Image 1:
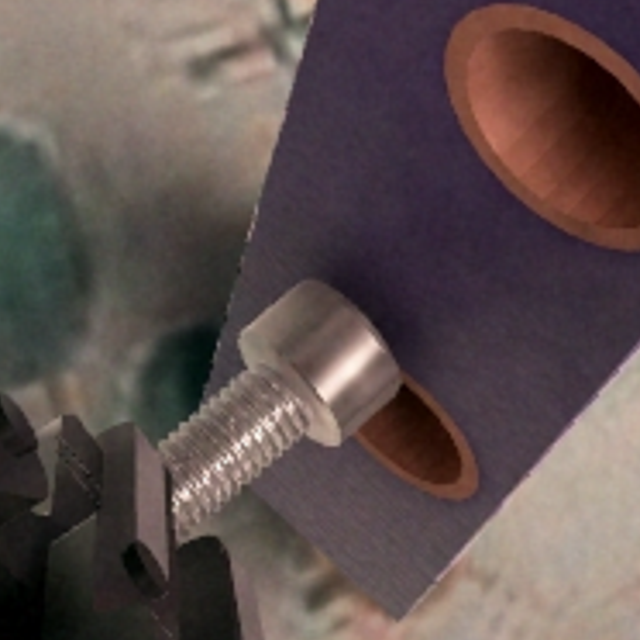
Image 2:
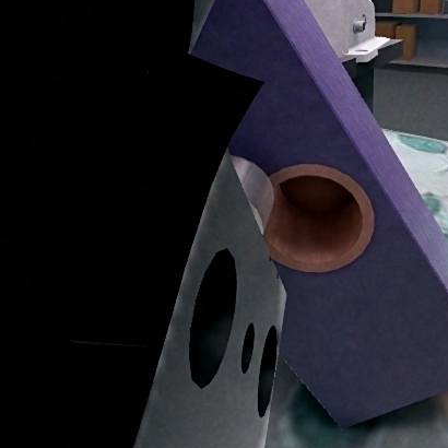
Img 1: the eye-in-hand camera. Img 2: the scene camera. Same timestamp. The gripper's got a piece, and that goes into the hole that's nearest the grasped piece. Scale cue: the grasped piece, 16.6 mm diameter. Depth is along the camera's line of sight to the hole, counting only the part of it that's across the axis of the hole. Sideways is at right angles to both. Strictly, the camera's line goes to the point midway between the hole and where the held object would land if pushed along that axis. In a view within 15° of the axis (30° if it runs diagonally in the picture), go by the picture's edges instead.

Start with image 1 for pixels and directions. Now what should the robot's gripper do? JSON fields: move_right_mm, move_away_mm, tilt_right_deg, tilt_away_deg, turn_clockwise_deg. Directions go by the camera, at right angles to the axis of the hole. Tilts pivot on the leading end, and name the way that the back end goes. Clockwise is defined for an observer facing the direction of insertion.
{"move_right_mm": 10.6, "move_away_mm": 13.0, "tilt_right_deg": 4, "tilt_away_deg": -6, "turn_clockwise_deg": 0}
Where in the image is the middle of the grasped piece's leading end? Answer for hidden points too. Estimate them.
(352, 333)
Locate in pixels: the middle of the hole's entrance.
(394, 421)
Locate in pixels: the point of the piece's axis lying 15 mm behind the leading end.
(255, 418)
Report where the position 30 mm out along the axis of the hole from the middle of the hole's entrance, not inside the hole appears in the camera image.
(227, 597)
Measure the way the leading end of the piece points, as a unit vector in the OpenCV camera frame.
[0.74, -0.62, 0.27]
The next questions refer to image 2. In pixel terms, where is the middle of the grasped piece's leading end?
(232, 189)
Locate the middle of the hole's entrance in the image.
(311, 221)
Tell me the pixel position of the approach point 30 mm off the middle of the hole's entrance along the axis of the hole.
(285, 350)
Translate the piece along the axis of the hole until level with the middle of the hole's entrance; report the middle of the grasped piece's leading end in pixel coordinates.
(235, 186)
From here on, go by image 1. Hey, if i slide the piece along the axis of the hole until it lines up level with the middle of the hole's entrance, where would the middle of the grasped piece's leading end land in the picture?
(360, 325)
